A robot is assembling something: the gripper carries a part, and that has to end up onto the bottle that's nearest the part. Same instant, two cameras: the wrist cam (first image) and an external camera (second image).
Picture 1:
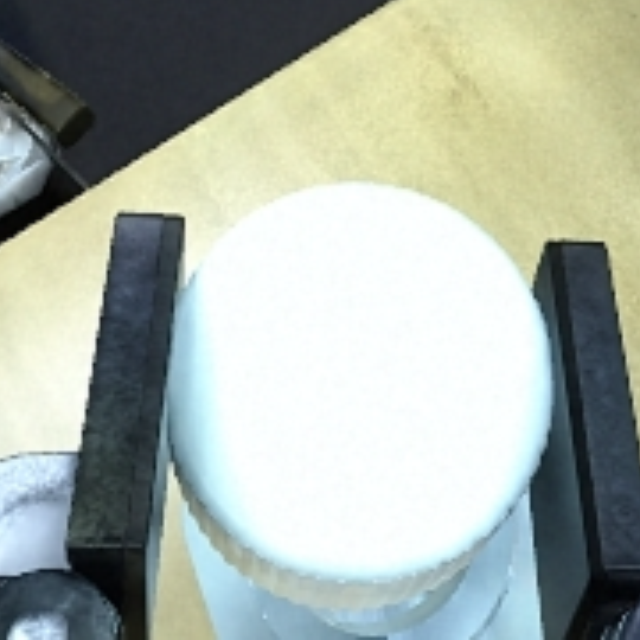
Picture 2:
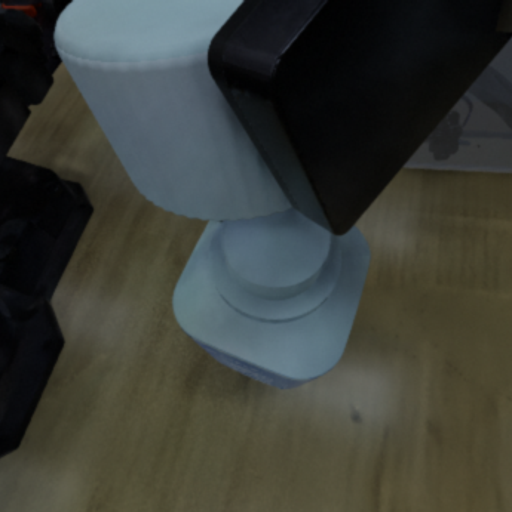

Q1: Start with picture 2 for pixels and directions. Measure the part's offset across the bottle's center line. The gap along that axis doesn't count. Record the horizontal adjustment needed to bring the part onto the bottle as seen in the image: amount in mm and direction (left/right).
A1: 5.4 mm right
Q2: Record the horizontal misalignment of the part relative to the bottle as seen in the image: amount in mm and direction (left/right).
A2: 5.4 mm left
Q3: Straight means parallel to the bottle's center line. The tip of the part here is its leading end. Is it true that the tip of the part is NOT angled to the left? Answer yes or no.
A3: yes
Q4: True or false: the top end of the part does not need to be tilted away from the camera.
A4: True
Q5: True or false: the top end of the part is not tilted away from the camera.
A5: False
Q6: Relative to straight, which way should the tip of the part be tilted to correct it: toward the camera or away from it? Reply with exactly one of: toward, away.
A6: away
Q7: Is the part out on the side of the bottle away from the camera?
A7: Yes
